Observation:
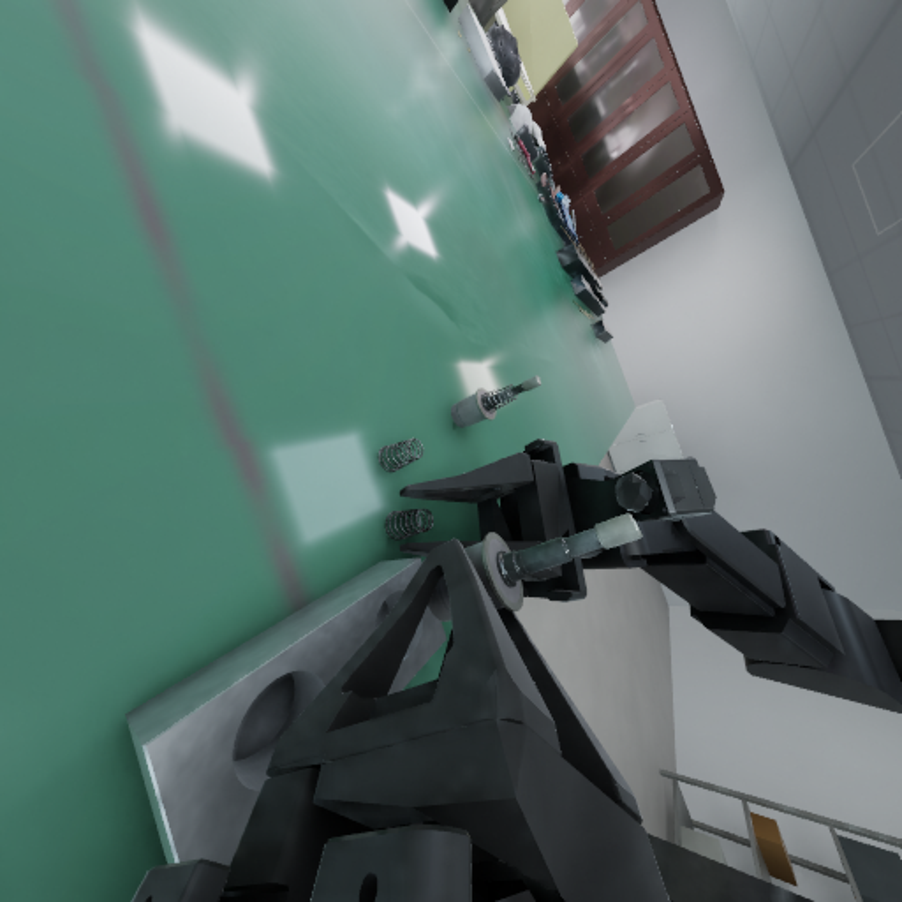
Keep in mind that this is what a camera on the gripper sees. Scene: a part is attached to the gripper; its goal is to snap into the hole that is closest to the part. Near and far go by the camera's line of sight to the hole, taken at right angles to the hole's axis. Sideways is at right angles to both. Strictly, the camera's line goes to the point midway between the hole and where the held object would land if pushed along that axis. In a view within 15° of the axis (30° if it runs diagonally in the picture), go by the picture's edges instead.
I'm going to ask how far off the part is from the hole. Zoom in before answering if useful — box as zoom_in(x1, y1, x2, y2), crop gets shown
zoom_in(310, 450, 710, 850)
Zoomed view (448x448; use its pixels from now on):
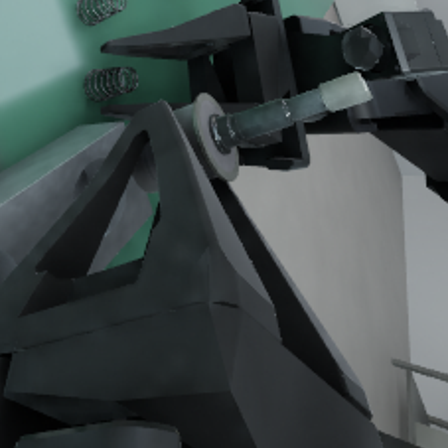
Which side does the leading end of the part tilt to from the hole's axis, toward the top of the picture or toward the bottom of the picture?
down
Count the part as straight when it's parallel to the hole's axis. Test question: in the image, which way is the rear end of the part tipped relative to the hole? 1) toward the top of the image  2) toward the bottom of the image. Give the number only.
1
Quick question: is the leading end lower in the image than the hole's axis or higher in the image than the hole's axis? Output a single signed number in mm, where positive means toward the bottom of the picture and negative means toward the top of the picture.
-14.0
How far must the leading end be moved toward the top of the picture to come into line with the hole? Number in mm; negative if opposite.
-14.0
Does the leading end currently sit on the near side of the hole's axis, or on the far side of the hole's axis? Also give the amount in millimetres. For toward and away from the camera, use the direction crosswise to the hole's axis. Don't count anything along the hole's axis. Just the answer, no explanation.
0.7 mm to the far side
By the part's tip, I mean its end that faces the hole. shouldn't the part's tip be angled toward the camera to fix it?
no
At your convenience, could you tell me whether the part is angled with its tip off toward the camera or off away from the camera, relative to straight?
Toward
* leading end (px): (145, 158)
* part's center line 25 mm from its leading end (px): (200, 140)
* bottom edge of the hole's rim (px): (97, 238)
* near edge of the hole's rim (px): (72, 196)
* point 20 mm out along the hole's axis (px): (136, 199)
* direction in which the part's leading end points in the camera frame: [-0.81, 0.44, 0.37]
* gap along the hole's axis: 23.4 mm
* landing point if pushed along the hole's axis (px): (106, 159)
